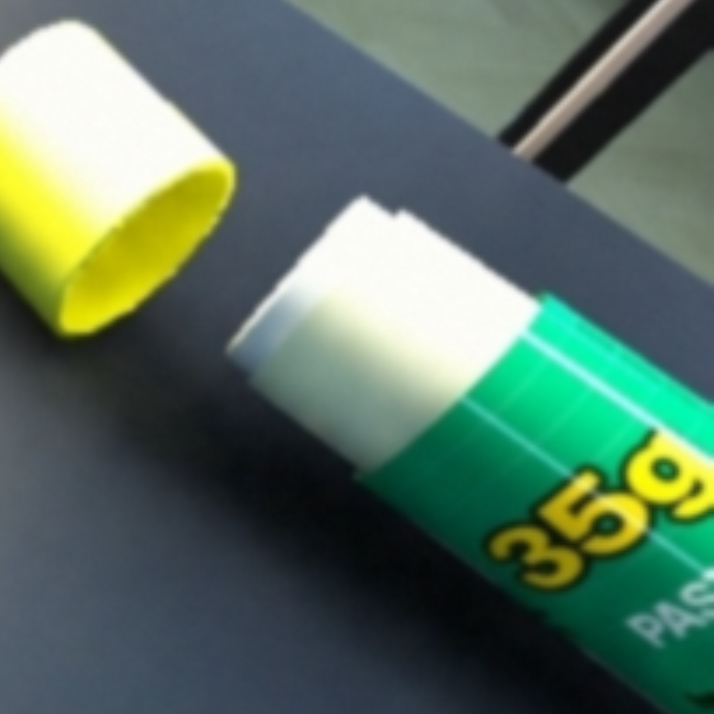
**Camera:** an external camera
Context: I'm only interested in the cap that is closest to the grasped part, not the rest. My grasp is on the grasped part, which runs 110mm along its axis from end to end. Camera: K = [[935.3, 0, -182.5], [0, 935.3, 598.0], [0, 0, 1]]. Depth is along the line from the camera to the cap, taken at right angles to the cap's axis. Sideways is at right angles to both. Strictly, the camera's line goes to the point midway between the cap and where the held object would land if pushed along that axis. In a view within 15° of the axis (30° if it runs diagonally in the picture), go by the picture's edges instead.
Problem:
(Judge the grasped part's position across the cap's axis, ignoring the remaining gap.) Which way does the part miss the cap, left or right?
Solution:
right
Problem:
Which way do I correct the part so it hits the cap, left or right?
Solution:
left
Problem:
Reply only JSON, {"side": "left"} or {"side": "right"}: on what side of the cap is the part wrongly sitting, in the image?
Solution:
{"side": "right"}
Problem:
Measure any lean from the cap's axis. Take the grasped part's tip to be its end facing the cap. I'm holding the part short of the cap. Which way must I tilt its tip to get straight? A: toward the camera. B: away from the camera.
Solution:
B
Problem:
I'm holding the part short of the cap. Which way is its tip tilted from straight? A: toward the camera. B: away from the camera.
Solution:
A
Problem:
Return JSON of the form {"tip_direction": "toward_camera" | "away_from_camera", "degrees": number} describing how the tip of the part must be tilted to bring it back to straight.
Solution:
{"tip_direction": "away_from_camera", "degrees": 11}
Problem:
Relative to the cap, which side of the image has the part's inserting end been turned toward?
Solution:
Left
